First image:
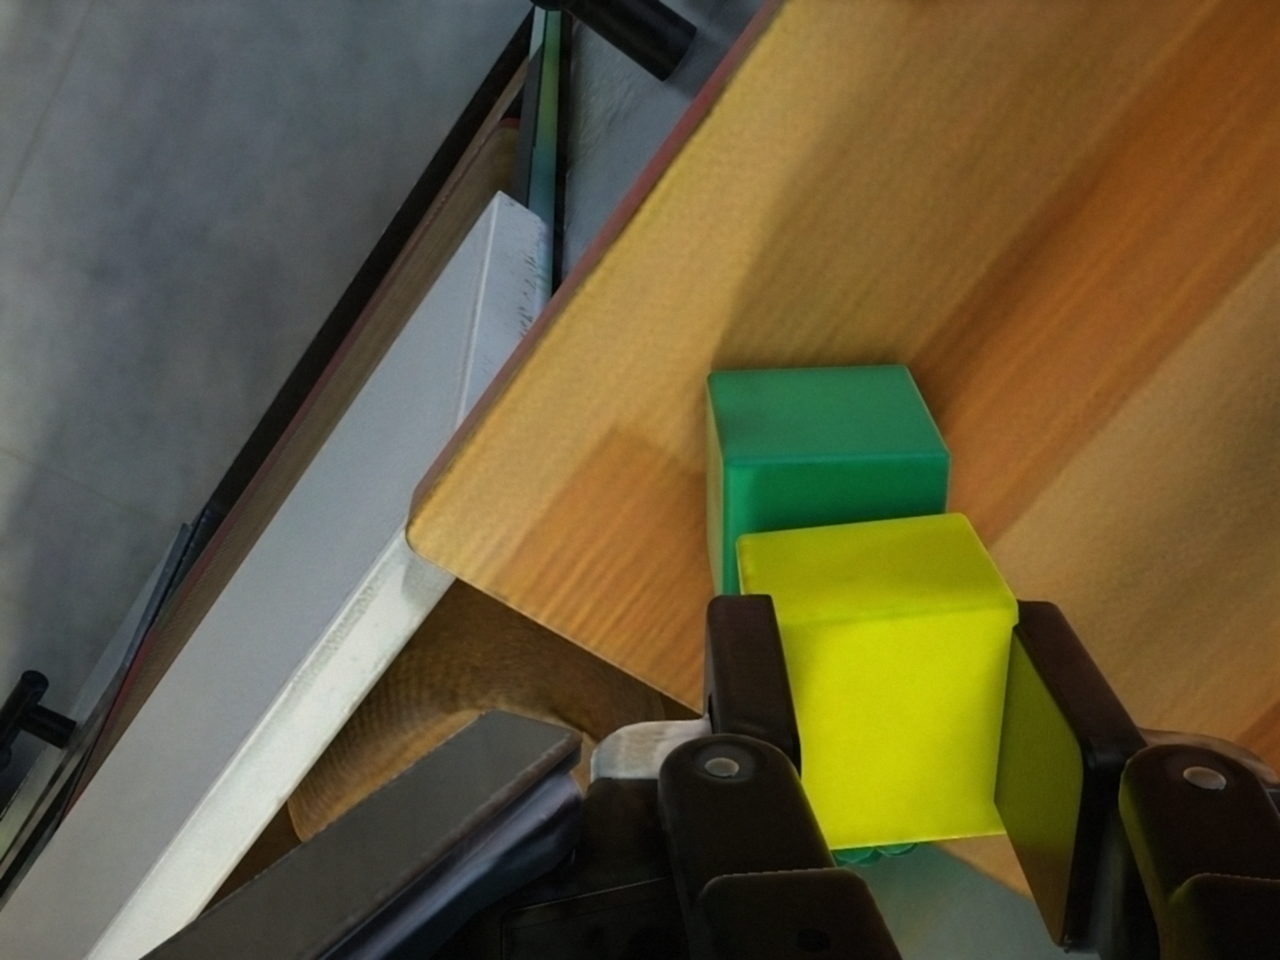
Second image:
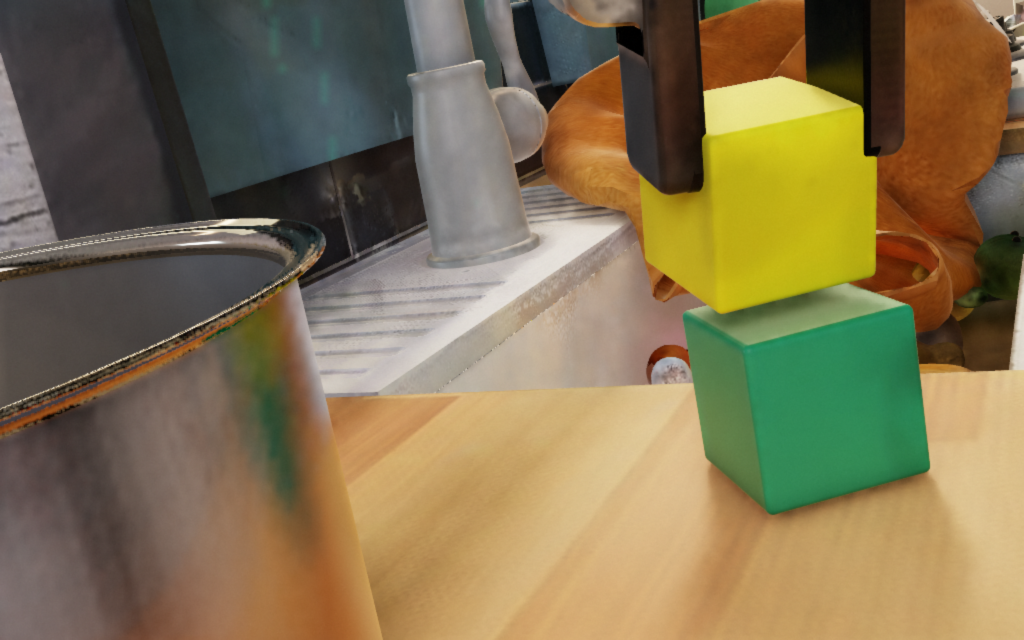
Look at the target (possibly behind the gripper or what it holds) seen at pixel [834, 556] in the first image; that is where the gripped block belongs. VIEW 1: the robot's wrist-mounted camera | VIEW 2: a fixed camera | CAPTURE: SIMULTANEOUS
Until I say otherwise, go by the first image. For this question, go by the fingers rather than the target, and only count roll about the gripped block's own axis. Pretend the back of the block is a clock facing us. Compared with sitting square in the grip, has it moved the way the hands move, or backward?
It has moved backward, 8°.
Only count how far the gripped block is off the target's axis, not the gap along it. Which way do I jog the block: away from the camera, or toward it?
toward
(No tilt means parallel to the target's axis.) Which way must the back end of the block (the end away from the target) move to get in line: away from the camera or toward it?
Away from the camera
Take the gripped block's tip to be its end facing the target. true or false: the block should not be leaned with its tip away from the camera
true
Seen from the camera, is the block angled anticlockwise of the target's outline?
Yes
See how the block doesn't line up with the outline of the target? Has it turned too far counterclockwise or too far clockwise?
counterclockwise
